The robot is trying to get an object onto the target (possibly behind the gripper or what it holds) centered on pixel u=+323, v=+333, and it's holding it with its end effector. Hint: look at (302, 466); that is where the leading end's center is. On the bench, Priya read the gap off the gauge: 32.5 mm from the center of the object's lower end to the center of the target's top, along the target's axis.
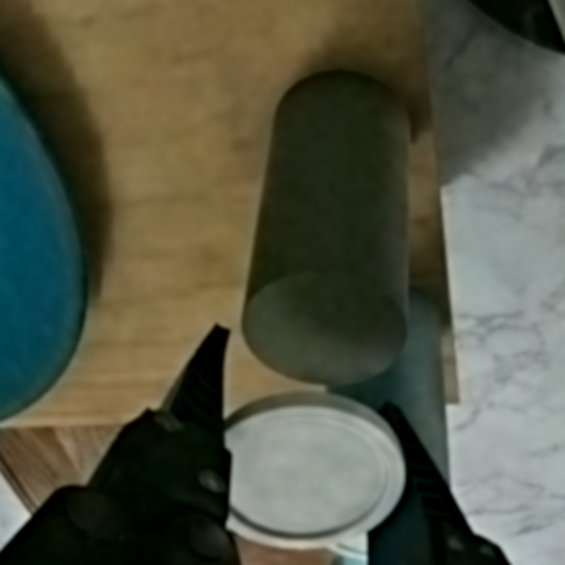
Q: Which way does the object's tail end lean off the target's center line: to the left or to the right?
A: right

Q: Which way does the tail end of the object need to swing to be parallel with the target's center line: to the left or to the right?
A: left

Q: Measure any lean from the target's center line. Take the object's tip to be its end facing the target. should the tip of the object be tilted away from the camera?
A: no

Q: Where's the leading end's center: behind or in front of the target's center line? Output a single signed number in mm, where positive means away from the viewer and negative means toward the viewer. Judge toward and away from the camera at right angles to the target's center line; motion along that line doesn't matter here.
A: 7

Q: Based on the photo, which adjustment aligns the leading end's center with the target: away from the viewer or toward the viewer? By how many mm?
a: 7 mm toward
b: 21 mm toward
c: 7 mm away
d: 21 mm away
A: a
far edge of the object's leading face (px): (299, 533)
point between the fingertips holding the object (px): (298, 380)
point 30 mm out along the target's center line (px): (316, 440)
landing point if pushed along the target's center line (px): (311, 351)
